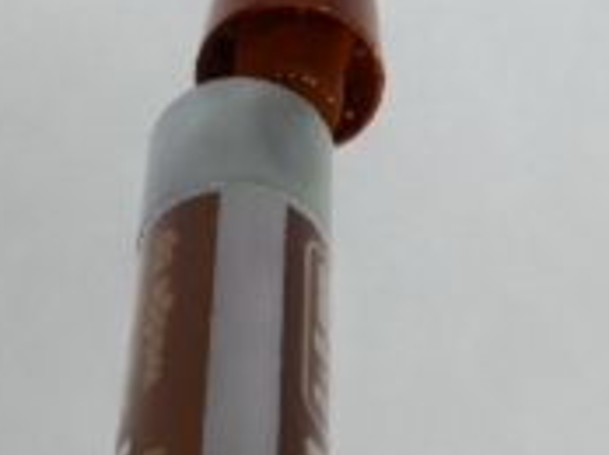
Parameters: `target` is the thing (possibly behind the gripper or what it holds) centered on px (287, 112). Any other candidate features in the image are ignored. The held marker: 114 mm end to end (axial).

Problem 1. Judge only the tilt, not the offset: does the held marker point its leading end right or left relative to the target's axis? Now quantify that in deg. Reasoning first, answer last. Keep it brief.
Leading end at (241, 154)
30 mm back along its center line: (228, 362)
If it were straight, that would be at (224, 360)
The difference has a component of 4.2 px right
At about 11.93 px/mm, that's 4.2 / 11.93 = 0.4 mm
Its tail end leans asin(0.4 / 30) = 1° that way, so its leading end points left
=> 1° left

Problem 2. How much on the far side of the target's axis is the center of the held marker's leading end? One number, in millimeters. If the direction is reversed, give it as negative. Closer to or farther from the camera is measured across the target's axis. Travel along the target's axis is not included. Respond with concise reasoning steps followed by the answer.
Leading end at (241, 154), target at (287, 112)
Gap along the axis ≈ 2.5 mm
Pushed straight on, it lands at (242, 138)
Its miss has a component of 29.3 px farther from the camera
Scale that way ≈ 8.78 px/mm
Offset = 29.3 / 8.78 = 3.3 mm
=> 3.3
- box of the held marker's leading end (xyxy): [148, 76, 334, 228]
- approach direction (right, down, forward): [0.05, -0.60, 0.80]
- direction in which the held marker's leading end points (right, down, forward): [0.04, -0.61, 0.79]
